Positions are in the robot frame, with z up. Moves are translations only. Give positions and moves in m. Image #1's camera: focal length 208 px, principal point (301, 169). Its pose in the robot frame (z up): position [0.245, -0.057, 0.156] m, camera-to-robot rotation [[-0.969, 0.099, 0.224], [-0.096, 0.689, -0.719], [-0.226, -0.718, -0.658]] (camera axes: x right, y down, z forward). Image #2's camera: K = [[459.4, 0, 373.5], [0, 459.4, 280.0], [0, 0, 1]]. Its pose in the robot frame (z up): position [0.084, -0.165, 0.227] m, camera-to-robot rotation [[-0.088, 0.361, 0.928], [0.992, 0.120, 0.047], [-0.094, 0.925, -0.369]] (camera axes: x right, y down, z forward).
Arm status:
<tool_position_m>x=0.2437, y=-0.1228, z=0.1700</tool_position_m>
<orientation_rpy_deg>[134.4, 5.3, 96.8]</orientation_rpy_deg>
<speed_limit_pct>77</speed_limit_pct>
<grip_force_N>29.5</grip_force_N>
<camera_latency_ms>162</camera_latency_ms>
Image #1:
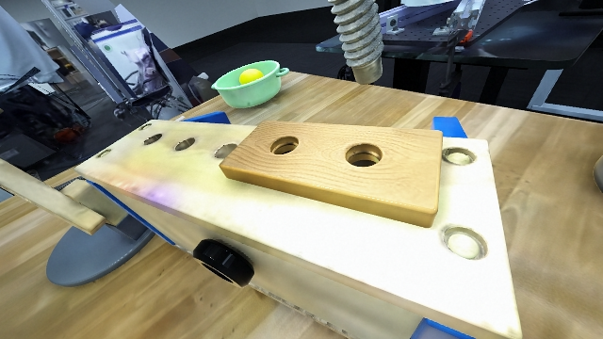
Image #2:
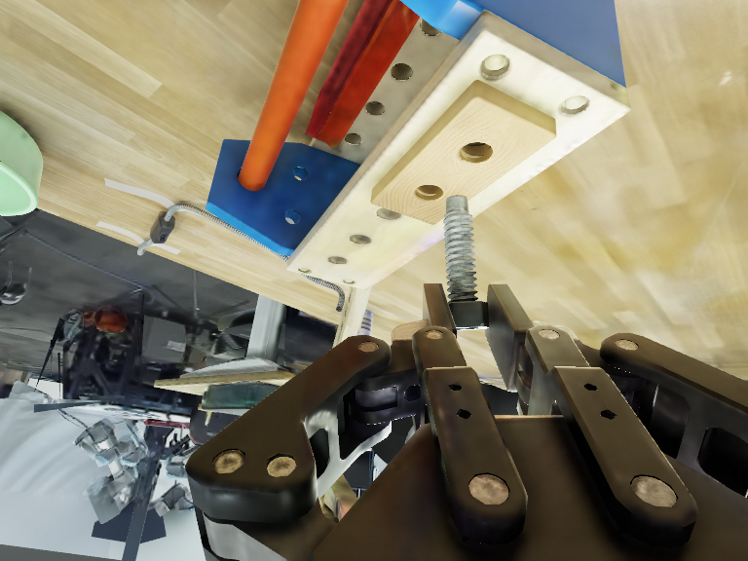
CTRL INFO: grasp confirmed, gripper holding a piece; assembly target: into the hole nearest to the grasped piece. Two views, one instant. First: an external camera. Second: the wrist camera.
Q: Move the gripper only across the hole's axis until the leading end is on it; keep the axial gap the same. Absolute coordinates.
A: x=0.2473, y=-0.1142, z=0.1700

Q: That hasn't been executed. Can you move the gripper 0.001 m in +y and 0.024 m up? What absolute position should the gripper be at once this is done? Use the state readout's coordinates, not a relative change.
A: x=0.2437, y=-0.1218, z=0.1940
